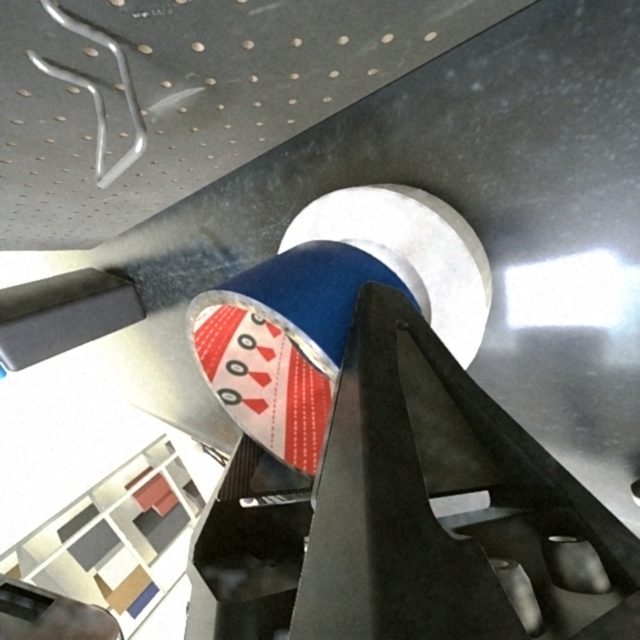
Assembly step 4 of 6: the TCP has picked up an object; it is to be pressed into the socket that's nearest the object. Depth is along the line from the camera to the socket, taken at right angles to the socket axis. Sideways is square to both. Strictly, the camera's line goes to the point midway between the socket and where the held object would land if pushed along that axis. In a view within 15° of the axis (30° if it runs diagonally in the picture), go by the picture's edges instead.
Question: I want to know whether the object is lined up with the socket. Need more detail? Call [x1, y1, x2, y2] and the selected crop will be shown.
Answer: [200, 120, 550, 470]
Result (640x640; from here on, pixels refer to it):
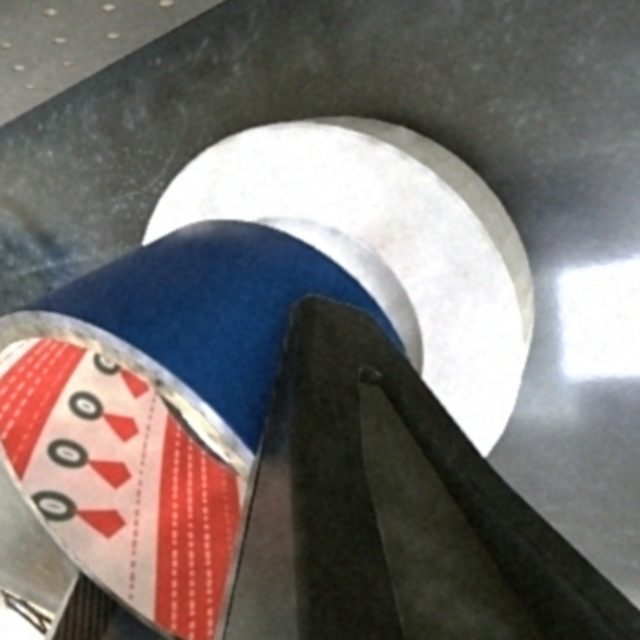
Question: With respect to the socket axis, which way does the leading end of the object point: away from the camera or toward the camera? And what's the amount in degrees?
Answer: toward, 4.1°
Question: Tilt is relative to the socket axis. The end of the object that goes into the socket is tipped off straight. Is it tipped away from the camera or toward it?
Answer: toward
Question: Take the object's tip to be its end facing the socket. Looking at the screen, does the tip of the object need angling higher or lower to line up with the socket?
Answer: Lower
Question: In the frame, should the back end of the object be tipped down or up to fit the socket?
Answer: up
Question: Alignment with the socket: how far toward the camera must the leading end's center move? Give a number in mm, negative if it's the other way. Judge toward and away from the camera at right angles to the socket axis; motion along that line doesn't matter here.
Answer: -12.6
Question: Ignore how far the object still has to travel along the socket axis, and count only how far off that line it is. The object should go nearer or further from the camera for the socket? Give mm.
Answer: Further, 12.6 mm.
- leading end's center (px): [250, 382]
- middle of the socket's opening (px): [289, 345]
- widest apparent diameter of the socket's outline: 260 px
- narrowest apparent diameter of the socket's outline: 213 px
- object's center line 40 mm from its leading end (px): [148, 484]
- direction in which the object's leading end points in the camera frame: [0.56, -0.49, 0.67]
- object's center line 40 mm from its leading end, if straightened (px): [147, 471]
